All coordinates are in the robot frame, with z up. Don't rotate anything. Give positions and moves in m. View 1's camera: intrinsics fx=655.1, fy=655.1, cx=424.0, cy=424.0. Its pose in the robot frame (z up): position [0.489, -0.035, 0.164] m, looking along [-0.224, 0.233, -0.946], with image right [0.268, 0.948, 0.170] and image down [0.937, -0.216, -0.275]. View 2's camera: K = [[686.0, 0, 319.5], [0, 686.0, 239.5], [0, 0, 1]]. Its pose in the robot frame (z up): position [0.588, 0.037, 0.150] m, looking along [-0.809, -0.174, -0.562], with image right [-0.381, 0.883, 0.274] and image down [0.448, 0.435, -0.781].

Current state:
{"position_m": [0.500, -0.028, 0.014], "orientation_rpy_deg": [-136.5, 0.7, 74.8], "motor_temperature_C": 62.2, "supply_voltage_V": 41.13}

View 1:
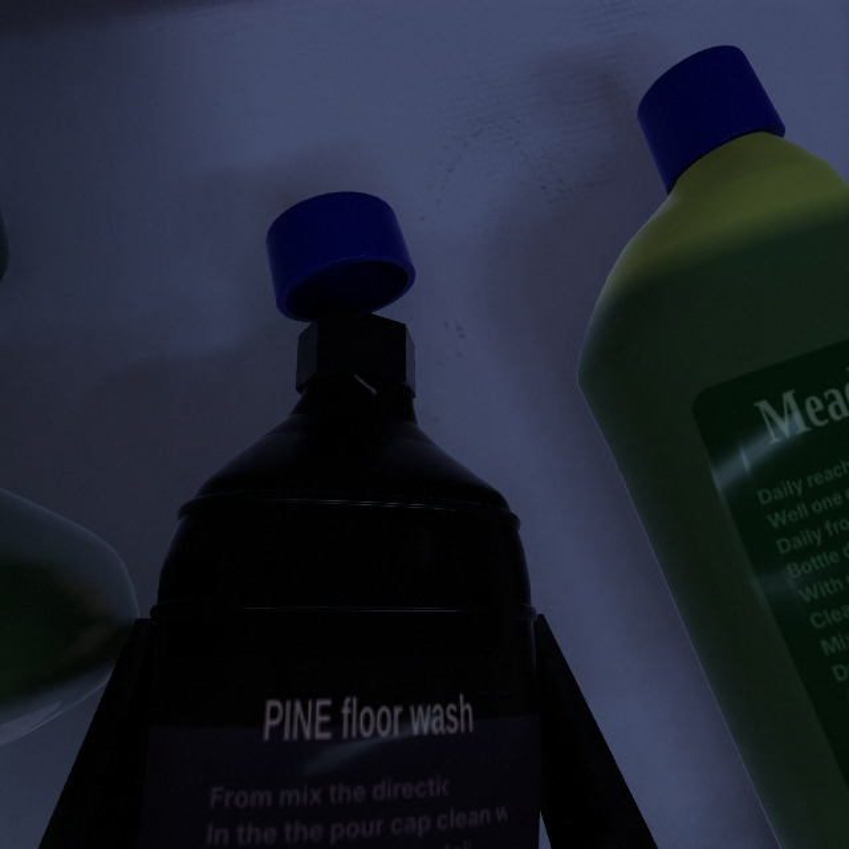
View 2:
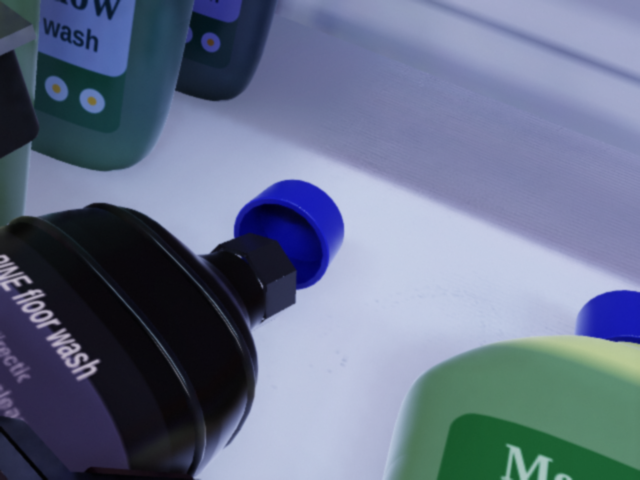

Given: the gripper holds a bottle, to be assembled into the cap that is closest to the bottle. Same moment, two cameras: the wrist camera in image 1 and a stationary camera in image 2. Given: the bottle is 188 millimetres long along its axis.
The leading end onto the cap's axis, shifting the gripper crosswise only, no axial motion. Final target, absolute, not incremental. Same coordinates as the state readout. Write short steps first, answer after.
Now at [0.500, -0.028, 0.014]
Move by [0.000, 0.000, 0.006]
x: 0.500 + 0.000 = 0.500
y: -0.028 + 0.000 = -0.028
z: 0.014 + 0.006 = 0.020
=> [0.500, -0.028, 0.020]
